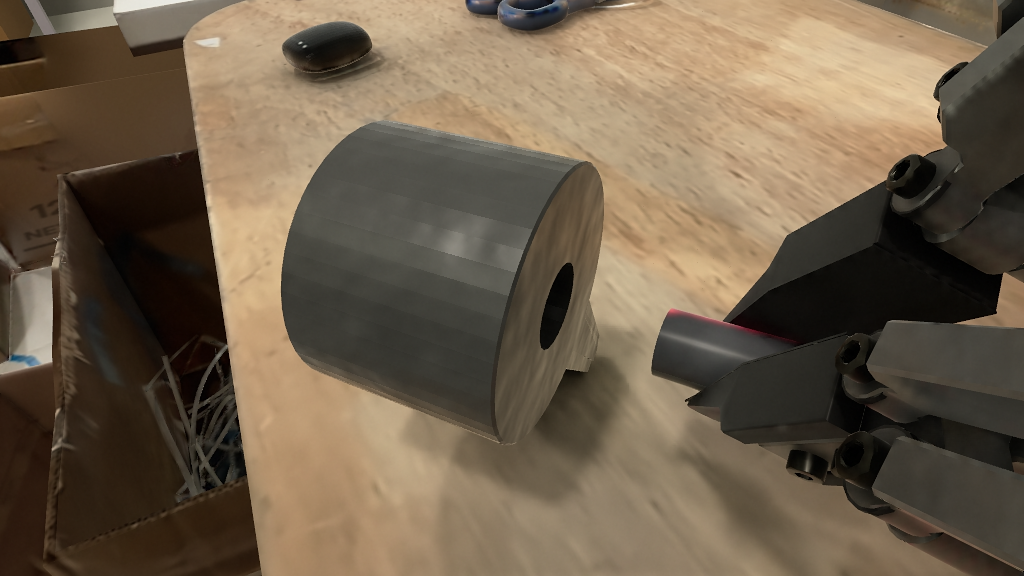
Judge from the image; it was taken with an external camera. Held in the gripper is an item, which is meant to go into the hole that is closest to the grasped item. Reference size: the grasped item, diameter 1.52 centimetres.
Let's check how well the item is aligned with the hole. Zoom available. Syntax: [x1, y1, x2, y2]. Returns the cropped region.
[490, 100, 820, 430]
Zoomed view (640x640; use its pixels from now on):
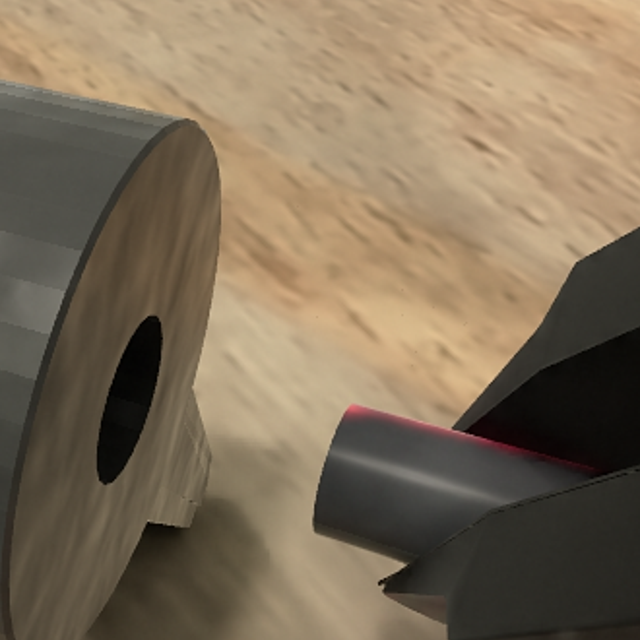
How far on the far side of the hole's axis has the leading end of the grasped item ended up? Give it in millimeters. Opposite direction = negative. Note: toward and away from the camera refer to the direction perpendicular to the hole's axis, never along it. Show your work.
Leading end at (336, 469), hole at (130, 400)
Gap along the axis ≈ 24.1 mm
Pushed straight in, it lands at (136, 408)
Its miss has a component of 7.5 px away from the camera
Scale that way ≈ 2.09 px/mm
Offset = 7.5 / 2.09 = 3.6 mm
Answer: 3.6
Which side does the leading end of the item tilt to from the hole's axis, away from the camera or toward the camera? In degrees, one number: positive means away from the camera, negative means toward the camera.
6
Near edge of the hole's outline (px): (108, 393)
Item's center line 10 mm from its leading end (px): (425, 495)
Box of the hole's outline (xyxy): [96, 315, 162, 485]
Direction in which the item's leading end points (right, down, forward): [-0.87, -0.25, 0.42]
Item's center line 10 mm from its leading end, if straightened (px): (426, 496)
